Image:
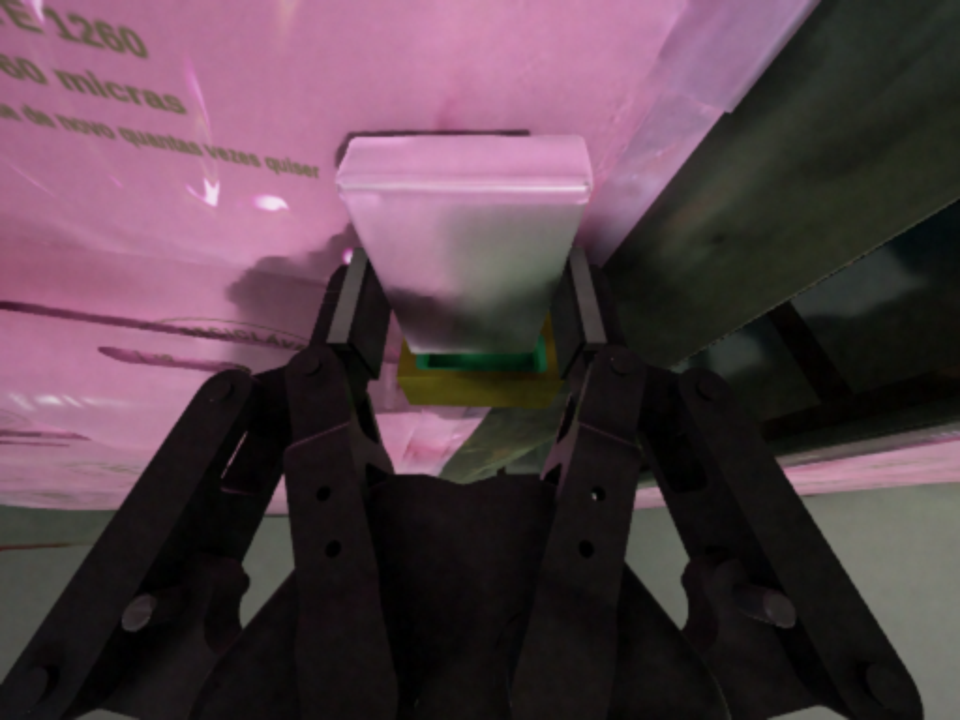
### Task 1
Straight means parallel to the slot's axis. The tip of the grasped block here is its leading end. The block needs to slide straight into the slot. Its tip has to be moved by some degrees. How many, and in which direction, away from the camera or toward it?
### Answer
3.9 degrees, toward the camera.
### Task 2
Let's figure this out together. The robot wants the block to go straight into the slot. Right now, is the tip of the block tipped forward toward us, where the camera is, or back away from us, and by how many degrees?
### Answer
Back away from us, 3.9 degrees.
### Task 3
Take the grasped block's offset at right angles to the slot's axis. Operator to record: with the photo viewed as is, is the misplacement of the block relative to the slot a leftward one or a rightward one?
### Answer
Leftward
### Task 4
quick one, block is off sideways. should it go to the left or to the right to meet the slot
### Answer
to the right
